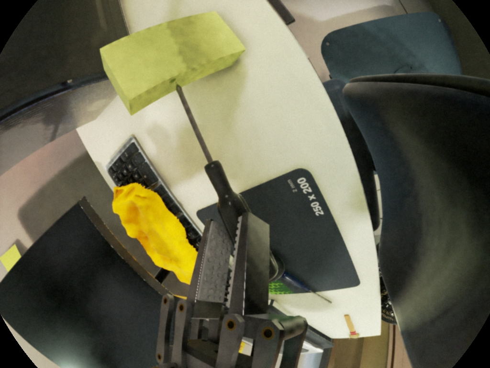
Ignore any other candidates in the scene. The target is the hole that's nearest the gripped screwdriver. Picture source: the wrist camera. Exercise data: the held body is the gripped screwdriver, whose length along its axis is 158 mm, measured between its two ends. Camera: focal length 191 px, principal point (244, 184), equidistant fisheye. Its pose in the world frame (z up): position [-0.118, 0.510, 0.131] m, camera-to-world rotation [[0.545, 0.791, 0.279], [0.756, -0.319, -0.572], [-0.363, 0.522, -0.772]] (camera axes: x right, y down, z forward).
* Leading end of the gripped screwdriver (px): (175, 81)
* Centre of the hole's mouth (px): (172, 80)
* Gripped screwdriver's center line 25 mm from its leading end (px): (187, 110)
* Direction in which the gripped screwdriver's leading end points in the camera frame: [-0.41, -0.90, -0.14]
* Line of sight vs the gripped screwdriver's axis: 61.4°
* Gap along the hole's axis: 1.7 mm
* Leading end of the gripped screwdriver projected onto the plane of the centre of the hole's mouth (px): (174, 79)
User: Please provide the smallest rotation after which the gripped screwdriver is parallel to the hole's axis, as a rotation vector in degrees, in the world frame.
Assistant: [0, 12, 3]
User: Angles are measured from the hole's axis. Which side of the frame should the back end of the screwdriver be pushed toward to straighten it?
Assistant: Right
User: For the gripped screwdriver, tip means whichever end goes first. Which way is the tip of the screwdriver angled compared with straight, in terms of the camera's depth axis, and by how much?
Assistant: Away from the camera, 8.1°
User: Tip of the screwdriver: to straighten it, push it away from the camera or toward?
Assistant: Toward
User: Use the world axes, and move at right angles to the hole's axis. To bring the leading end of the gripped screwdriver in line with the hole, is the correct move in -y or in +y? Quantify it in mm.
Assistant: 1.2 mm -y
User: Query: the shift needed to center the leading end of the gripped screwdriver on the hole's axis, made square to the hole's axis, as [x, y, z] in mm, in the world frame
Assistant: [0.0, -1.2, 1.0]
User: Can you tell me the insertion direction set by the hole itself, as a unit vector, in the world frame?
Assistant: [-1.00, 0.00, 0.00]
